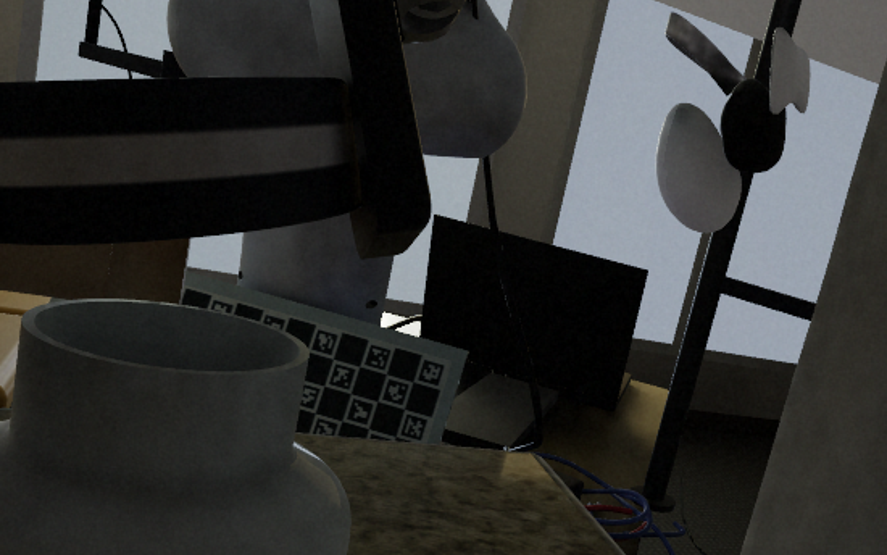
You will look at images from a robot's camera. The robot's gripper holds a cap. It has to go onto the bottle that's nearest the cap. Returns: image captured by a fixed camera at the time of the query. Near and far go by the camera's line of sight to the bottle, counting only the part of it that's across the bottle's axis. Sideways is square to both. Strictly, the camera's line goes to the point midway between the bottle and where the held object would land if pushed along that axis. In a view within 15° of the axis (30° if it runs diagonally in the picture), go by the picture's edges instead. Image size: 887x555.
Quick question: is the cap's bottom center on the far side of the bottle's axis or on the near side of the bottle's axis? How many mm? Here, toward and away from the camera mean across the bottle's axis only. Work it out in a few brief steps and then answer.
Bottom at (184, 215), bottle at (176, 333)
Gap along the axis ≈ 15.6 mm
Pushed straight on, it lands at (165, 346)
Its miss has a component of 14.5 px to the near side
Scale that way ≈ 2.22 px/mm
Offset = 14.5 / 2.22 = 6.5 mm
Answer: Near side, 6.5 mm
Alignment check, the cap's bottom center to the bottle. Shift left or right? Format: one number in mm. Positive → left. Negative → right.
-1.0
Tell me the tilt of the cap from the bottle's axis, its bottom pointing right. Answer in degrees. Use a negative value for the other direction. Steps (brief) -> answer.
Bottom at (184, 215)
10 mm back along its center line: (167, 124)
If it were straight, that would be at (196, 127)
The difference has a component of 29.4 px left
At about 10.32 px/mm, that's 29.4 / 10.32 = 2.8 mm
Its upper end leans asin(2.8 / 10) = 16° that way, so its bottom points right
Answer: 16
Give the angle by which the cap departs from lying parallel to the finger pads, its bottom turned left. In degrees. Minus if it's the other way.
0
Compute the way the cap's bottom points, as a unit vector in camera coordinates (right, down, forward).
[0.03, 0.95, 0.30]
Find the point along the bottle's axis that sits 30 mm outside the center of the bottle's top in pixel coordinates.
(211, 89)
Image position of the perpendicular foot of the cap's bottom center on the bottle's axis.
(194, 209)
